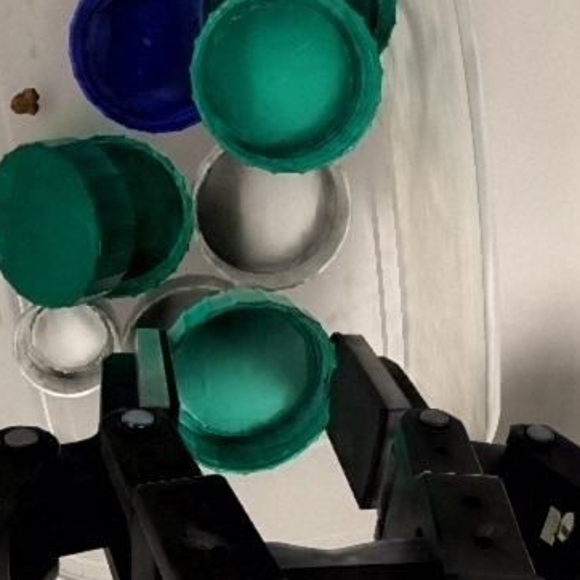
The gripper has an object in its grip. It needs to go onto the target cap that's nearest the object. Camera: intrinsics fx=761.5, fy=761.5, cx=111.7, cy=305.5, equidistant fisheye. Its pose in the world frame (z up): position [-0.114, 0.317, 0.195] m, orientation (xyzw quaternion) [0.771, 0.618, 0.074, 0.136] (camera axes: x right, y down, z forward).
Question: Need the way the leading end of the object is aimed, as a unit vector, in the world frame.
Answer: [-0.05, -0.04, -1.00]
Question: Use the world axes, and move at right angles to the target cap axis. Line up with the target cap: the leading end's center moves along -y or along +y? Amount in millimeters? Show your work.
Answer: Move right ≈ -9.8 mm, along [-0.01, 1.00, 0.00]
Move to the far side ≈ 3.7 mm, along [1.00, 0.01, 0.00]
y: -9.8 × 1.0 + 3.7 × 0.01 = -9.8 mm
So: 9.8 mm -y
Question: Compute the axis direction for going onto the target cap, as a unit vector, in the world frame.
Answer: [0.00, 0.00, -1.00]
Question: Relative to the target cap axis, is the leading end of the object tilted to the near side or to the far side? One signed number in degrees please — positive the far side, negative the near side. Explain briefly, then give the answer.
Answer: If it were straight, the object would be seen about 23° from end-on
It's seen about 26° from end-on
Its rear end leans 26 - 23 = 3° to the far side, so its leading end points to the near side
So: -3
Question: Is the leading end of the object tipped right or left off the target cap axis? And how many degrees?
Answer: 2° left
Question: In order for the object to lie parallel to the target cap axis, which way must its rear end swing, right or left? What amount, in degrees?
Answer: 2° left
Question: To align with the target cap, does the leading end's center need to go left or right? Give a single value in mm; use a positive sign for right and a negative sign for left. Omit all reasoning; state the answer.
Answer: -9.8
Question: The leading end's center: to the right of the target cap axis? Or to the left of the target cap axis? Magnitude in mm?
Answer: 9.8 mm right
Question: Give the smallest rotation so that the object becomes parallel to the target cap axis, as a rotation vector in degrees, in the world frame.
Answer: [2, -3, 0]
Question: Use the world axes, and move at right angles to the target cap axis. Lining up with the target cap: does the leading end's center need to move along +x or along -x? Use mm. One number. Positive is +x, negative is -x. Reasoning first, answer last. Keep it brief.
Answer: Move right ≈ -9.8 mm, along [-0.01, 1.00, 0.00]
Move to the far side ≈ 3.7 mm, along [1.00, 0.01, 0.00]
x: -9.8 × -0.01 + 3.7 × 1.0 = 3.8 mm
So: 3.8
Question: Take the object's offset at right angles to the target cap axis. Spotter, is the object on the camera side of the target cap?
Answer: Yes
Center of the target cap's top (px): (197, 359)
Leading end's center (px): (241, 369)
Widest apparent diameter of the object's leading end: 175 px
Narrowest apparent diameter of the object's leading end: 156 px
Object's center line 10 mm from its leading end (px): (248, 388)
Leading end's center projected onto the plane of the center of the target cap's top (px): (232, 338)
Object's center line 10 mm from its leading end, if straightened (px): (246, 387)
